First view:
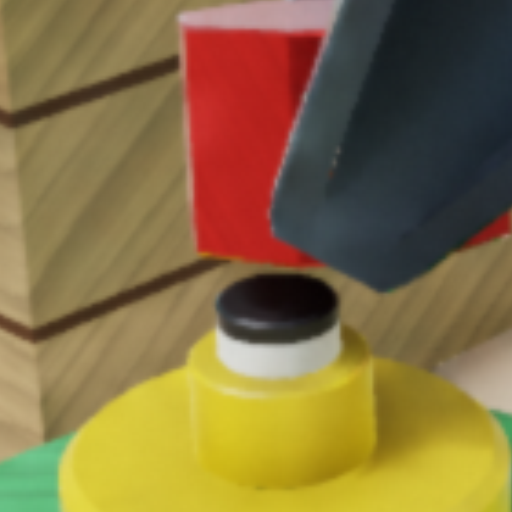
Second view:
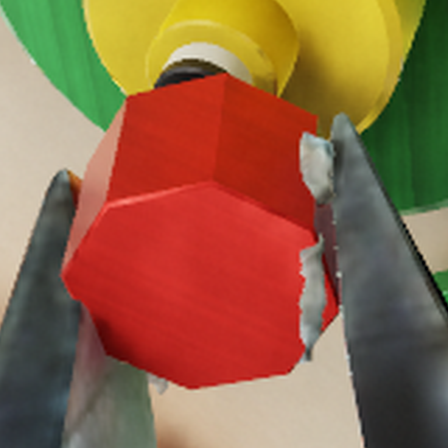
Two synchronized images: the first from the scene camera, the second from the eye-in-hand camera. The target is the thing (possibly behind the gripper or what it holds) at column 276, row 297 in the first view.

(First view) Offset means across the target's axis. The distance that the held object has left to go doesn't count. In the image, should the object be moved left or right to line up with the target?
Left
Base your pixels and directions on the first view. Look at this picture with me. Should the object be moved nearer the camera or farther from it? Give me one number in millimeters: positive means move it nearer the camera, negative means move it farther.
+1.7 mm
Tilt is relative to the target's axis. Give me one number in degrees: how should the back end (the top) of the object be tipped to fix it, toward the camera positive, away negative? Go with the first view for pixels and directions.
+14°
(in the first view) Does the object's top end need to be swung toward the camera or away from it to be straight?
The top end needs to be swung toward the camera.
